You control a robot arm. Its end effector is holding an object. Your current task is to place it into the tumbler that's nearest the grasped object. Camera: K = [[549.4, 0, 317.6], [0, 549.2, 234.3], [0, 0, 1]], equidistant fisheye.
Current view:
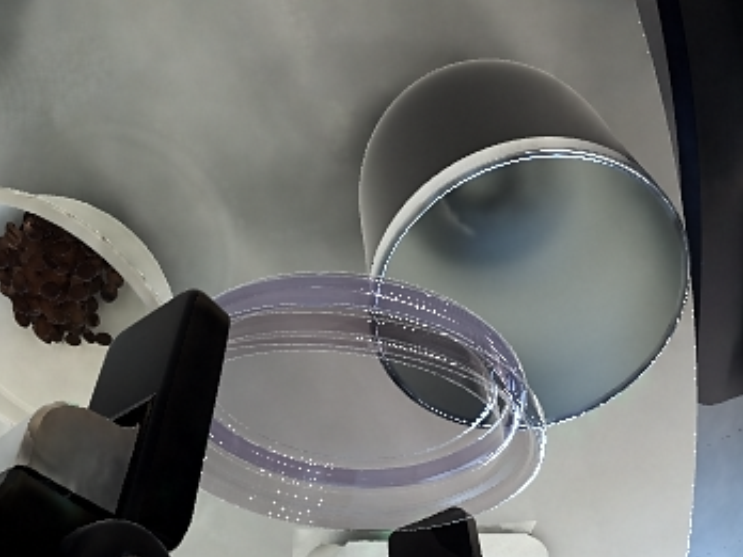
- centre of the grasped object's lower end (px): (344, 390)
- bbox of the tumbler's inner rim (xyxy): [377, 158, 684, 426]
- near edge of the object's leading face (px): (295, 270)
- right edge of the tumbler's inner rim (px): (684, 286)
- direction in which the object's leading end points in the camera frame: [0.13, -0.65, 0.75]
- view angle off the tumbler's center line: 38 deg
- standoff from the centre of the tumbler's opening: 18.7 mm
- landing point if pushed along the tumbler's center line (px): (350, 335)
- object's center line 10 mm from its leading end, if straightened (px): (340, 425)

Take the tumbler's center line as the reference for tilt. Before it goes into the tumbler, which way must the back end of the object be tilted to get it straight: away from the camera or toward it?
The back end must be tilted 13° toward the camera.
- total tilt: 13 deg
